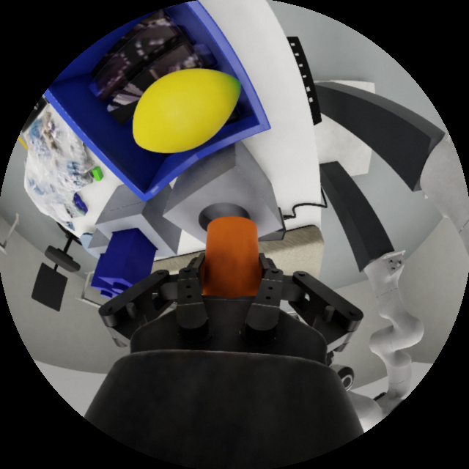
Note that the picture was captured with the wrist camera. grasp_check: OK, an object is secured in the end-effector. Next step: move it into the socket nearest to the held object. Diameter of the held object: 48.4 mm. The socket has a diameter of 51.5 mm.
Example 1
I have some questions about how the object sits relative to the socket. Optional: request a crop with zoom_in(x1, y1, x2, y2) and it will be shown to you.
zoom_in(150, 180, 320, 350)
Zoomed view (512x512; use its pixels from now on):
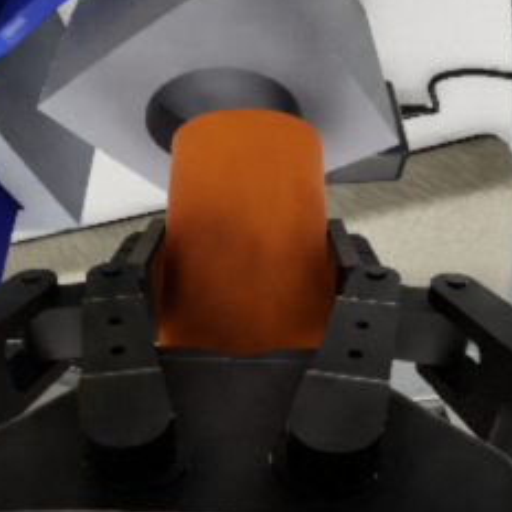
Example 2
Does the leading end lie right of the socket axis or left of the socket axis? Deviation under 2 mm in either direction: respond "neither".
right
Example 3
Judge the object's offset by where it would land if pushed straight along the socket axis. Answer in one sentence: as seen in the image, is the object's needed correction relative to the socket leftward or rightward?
Its needed correction is leftward.
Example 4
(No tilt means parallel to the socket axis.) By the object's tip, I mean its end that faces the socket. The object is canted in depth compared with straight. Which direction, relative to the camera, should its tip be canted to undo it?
Away from the camera
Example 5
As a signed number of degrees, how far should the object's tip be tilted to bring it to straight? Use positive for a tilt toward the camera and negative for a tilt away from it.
-10.5°
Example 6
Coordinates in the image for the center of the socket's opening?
[223, 125]
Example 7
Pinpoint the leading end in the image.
[247, 145]
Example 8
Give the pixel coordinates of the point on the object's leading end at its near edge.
[249, 106]
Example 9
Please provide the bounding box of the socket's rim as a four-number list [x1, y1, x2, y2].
[145, 68, 301, 169]
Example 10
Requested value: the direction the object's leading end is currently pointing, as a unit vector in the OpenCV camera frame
[0.01, -0.91, 0.42]
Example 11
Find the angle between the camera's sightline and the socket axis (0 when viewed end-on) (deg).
50.1°
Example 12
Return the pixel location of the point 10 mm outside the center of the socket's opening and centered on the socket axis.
[222, 148]
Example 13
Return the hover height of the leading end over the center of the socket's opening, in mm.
9.1 mm
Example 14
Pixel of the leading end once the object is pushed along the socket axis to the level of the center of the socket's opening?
[247, 124]
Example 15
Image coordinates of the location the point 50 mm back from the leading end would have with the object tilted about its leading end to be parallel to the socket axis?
[248, 293]
